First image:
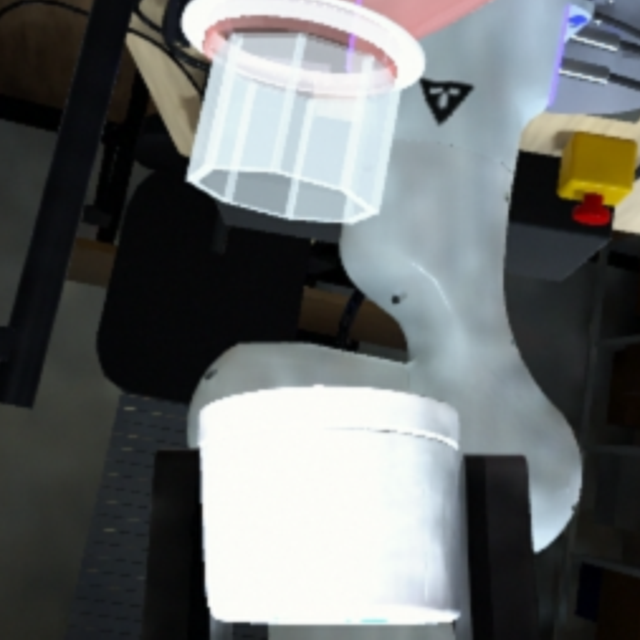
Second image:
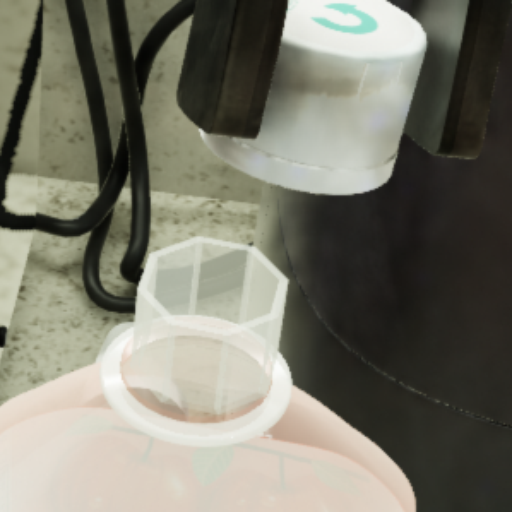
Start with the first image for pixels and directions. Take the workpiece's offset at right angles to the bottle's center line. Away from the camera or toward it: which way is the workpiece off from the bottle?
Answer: toward
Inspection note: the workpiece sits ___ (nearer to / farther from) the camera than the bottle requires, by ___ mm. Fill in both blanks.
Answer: Nearer to, 2 mm
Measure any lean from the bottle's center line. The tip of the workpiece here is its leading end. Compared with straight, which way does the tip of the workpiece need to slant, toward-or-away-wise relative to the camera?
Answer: Toward the camera
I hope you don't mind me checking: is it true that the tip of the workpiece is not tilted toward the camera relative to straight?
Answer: Yes
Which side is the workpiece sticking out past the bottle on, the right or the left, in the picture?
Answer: right
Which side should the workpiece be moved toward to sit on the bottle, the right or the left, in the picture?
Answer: left
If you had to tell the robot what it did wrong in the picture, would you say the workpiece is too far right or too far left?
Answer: I'd say it's too far right.
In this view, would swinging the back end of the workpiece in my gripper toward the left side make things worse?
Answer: No
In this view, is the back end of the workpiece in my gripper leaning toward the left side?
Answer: No
